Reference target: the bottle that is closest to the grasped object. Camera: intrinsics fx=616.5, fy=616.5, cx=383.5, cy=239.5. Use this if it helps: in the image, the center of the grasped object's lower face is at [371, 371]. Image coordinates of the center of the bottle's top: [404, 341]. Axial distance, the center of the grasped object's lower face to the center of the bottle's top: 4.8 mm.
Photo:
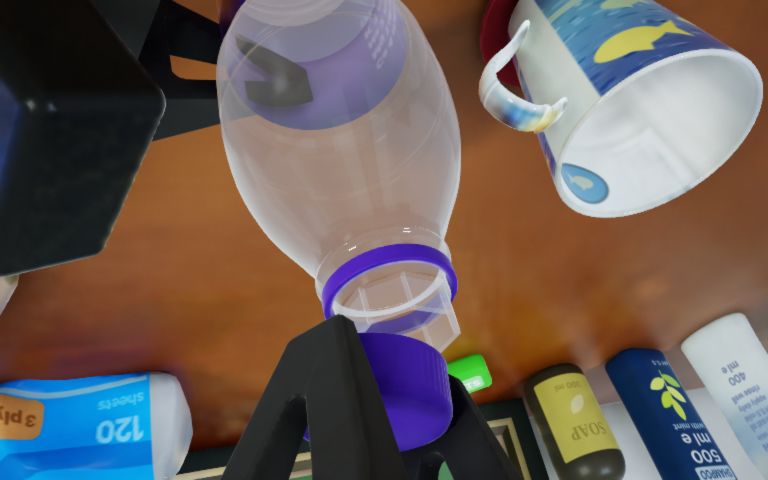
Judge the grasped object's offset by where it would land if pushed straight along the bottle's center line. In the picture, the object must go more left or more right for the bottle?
More right

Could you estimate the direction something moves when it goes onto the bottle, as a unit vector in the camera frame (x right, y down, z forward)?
[-0.23, -0.74, 0.63]

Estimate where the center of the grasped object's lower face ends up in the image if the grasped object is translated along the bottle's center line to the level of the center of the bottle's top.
[366, 350]
